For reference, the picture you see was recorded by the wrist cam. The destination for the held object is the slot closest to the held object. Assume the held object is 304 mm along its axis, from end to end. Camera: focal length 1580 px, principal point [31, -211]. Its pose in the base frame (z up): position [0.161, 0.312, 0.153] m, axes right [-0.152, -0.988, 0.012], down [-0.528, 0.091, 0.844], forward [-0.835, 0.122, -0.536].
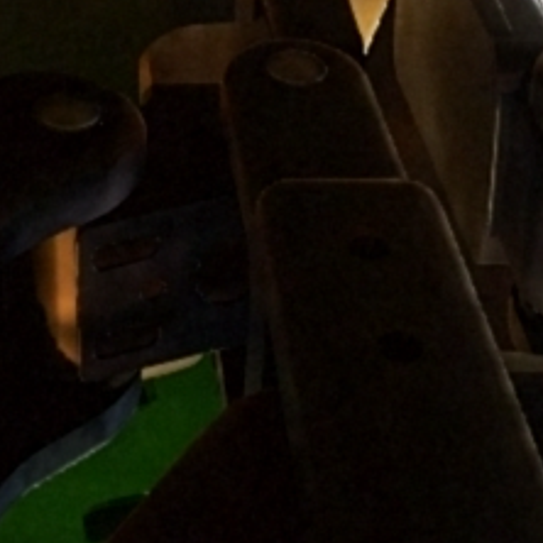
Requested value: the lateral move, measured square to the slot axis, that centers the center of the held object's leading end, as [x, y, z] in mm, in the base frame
[-0.3, -1.2, -8.3]
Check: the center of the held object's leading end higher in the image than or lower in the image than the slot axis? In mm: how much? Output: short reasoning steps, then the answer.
Leading end at [143, 361], slot at [108, 392]
Gap along the axis ≈ 70.2 mm
Pushed straight in, it lands at [104, 427]
Its miss has a component of 35.6 px down in the image
Scale that way ≈ 4.27 px/mm
Offset = 35.6 / 4.27 = 8.3 mm
Answer: lower, 8.3 mm
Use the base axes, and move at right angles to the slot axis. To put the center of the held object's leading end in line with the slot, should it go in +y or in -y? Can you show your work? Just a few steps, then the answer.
Move right ≈ 1.1 mm, along [-0.23, -0.97, 0.01]
Move down in the image ≈ -8.3 mm, along [0.00, 0.01, 1.00]
y: 1.1 × -0.97 + -8.3 × 0.01 = -1.2 mm
Answer: -y
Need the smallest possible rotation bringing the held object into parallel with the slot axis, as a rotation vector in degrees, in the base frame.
[0, 0, -1]
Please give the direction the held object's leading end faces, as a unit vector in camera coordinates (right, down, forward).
[-0.06, 0.53, 0.84]
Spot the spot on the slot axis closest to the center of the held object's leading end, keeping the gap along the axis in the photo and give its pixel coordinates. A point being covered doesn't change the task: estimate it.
[146, 320]
